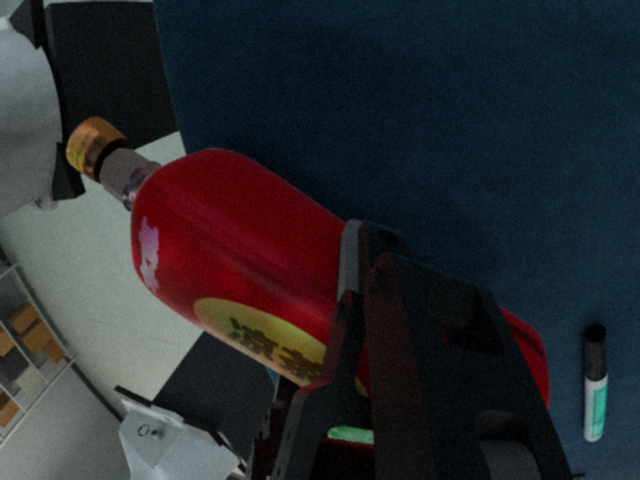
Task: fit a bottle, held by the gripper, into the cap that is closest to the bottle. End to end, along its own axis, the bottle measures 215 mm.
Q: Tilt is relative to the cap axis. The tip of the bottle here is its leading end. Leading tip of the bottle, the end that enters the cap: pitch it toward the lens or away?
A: Toward the lens

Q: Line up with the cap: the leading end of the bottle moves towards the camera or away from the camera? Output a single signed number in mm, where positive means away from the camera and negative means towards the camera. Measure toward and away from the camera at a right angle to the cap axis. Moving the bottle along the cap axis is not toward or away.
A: 0.4

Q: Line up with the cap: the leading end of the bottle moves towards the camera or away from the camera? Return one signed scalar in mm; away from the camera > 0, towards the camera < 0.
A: 0.4

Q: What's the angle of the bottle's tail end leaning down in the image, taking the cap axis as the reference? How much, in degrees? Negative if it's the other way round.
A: -0.8

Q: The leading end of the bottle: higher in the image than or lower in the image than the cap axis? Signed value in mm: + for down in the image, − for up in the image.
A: 1.5

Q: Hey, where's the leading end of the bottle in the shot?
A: (117, 169)

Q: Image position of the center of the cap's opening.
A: (112, 161)

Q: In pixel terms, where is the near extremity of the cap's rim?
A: (101, 152)

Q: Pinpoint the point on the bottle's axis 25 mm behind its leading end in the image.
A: (146, 190)

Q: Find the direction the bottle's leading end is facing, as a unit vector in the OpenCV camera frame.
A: [-0.85, -0.51, 0.13]

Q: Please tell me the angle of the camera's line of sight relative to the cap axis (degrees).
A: 54.8

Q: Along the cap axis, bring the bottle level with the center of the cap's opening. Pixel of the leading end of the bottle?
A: (110, 163)
